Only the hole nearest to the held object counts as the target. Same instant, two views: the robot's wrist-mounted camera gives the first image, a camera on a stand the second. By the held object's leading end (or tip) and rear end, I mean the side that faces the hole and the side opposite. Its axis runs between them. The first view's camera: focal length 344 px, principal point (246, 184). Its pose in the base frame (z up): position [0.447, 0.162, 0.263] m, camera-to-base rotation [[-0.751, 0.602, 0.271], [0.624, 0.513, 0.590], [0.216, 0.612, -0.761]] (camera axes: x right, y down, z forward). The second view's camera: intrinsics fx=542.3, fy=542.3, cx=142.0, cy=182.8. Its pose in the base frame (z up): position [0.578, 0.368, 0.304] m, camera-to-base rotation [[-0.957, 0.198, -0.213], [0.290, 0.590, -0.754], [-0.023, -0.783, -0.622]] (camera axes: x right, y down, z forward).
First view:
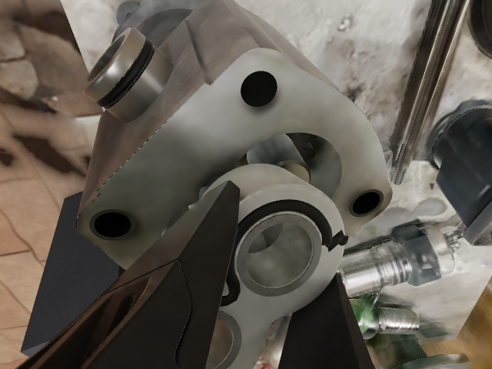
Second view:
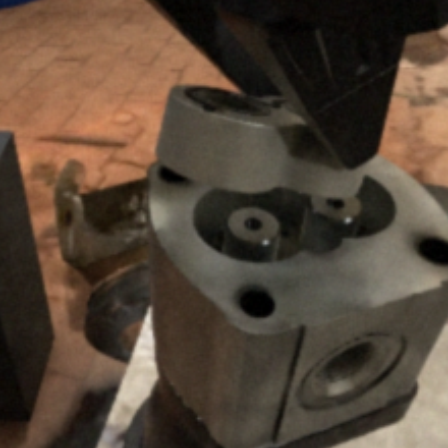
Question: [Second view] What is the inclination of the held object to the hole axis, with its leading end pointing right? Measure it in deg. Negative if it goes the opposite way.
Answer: -8

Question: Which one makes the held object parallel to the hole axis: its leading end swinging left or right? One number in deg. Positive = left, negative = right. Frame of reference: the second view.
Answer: -8

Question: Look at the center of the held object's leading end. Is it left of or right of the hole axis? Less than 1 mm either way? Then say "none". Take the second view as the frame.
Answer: Left

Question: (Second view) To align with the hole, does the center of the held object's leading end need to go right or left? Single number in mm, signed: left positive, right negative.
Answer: -14.3

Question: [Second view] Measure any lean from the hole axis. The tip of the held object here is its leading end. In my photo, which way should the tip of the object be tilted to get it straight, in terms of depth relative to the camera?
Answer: Away from the camera
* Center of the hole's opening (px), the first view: (250, 213)
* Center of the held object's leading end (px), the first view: (219, 261)
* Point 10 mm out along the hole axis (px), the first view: (256, 233)
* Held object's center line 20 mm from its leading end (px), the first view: (237, 297)
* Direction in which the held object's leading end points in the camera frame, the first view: [-0.31, -0.29, 0.90]
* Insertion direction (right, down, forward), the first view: [-0.22, -0.61, 0.76]
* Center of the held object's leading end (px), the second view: (257, 170)
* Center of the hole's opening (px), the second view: (294, 208)
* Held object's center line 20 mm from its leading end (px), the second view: (275, 114)
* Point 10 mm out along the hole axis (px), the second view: (298, 186)
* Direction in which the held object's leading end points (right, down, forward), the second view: [-0.21, 0.90, 0.37]
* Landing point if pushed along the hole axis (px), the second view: (253, 205)
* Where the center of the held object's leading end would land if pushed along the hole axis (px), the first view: (212, 227)
